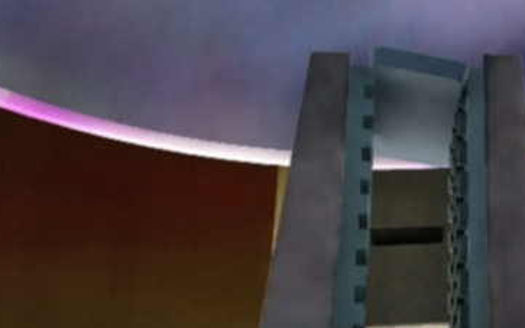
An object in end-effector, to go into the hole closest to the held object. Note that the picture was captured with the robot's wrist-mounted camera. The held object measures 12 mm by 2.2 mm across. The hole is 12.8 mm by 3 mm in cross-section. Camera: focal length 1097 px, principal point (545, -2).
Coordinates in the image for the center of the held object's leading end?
(409, 155)
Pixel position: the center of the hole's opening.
(407, 235)
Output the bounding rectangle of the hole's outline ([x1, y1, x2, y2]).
[369, 225, 444, 245]
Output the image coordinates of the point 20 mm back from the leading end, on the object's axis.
(414, 106)
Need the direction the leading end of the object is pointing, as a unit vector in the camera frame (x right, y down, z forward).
[-0.14, 0.45, 0.88]
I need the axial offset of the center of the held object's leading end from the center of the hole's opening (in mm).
31.9
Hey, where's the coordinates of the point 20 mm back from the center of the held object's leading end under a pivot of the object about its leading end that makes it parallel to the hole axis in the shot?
(410, 103)
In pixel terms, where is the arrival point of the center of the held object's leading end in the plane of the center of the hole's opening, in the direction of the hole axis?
(407, 217)
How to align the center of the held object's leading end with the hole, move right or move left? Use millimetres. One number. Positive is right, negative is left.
0.0
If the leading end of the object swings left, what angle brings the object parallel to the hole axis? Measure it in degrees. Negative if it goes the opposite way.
-1
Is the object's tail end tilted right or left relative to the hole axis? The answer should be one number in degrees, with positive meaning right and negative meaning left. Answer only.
1
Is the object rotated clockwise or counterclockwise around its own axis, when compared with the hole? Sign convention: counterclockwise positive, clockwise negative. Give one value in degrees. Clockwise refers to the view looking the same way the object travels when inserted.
-13
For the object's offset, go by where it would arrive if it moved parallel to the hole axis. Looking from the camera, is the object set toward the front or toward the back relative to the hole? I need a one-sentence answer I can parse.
It is set toward the back.
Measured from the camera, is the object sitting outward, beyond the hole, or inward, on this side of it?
Outward
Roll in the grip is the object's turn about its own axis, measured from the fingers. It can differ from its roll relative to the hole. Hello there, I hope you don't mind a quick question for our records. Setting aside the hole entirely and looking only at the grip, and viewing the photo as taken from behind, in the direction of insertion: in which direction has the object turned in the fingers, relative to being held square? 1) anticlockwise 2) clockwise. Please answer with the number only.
2
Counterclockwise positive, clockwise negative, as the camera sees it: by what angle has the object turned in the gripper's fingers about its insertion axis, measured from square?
-10°
